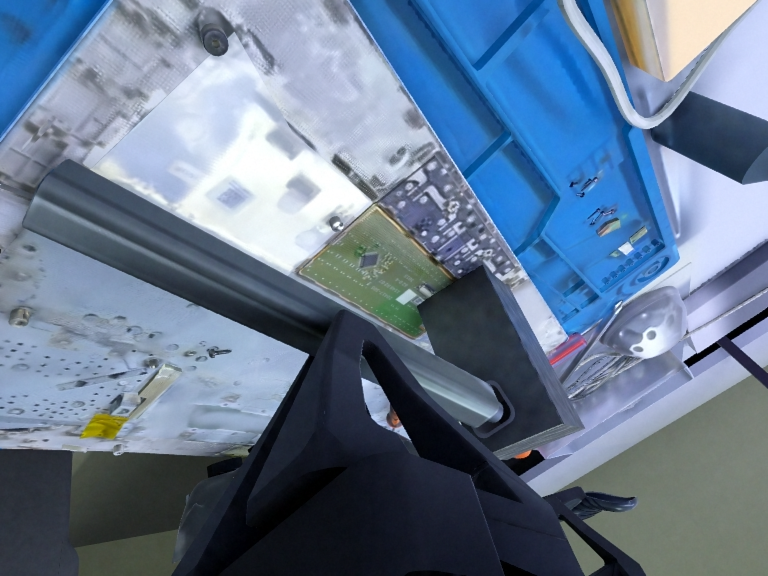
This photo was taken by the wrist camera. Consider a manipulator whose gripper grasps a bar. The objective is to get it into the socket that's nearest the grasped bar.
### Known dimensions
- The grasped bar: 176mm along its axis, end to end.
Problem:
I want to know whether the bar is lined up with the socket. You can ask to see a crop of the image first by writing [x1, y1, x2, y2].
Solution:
[370, 310, 590, 530]
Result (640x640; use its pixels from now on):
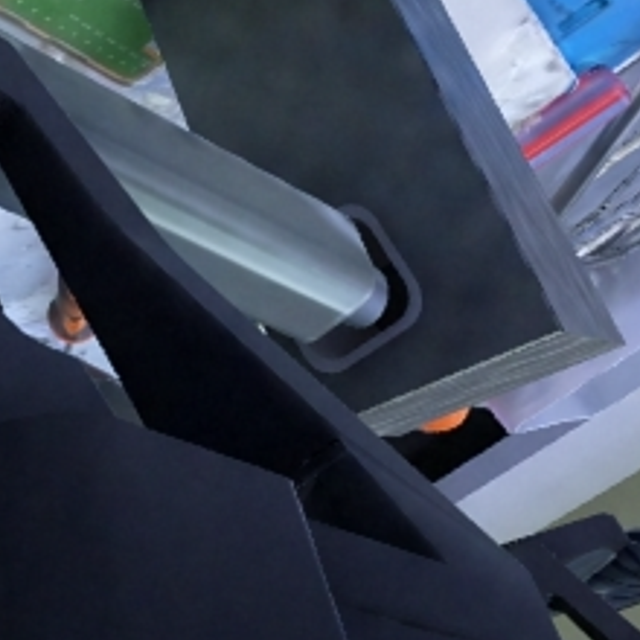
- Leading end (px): x=362, y=296
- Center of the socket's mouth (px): x=340, y=287
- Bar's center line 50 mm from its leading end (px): x=132, y=183
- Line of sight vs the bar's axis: 40°
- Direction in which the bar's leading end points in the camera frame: [0.75, 0.45, 0.49]
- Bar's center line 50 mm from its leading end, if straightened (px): x=209, y=266
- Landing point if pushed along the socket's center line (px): x=369, y=297
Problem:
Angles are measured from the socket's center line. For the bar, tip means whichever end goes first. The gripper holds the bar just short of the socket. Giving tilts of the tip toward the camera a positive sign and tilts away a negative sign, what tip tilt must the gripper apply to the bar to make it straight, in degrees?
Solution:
-18°
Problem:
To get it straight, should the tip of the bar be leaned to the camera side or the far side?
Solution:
Lean it 18° to the far side.
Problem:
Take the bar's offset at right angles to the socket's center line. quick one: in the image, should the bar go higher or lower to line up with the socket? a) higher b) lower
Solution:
a
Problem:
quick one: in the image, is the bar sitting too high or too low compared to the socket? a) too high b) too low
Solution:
b
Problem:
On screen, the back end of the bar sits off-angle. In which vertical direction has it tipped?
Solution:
Up
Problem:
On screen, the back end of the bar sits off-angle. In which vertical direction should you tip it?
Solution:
Down
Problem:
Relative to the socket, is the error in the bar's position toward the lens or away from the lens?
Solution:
Toward the lens
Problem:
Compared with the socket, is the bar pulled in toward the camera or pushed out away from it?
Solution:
Pulled in
